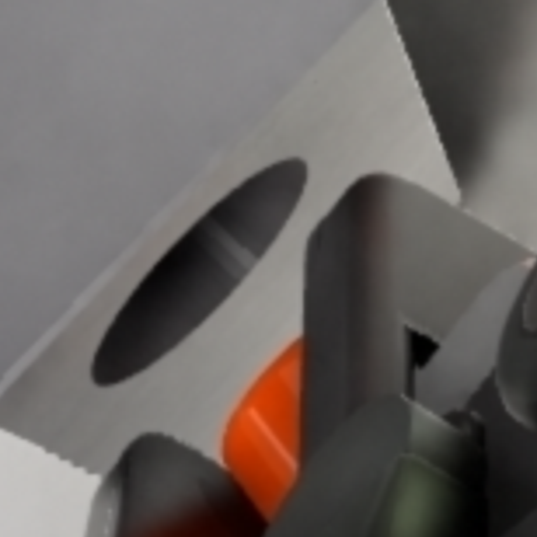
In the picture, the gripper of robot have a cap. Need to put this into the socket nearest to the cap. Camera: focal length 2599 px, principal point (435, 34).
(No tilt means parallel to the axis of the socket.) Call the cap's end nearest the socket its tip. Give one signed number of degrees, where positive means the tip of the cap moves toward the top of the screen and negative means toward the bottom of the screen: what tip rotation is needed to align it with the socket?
-5
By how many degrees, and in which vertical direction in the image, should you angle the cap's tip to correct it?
5° down
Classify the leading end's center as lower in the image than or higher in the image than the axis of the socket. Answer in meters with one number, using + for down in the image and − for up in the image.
-0.0002
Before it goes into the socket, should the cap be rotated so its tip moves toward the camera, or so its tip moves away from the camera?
It should be rotated so its tip moves toward the camera.
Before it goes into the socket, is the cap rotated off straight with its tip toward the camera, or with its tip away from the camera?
It's rotated with its tip away from the camera.
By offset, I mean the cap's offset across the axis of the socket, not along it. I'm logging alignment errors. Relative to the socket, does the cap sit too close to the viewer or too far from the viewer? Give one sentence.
It sits too close to the viewer.
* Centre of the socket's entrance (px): (201, 272)
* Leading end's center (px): (317, 376)
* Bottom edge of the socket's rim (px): (96, 384)
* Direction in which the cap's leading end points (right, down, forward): [-0.65, -0.65, 0.39]
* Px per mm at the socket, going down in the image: 14.9
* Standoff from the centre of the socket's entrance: 0.0113 m
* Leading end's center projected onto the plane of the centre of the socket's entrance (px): (196, 262)
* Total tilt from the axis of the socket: 10°
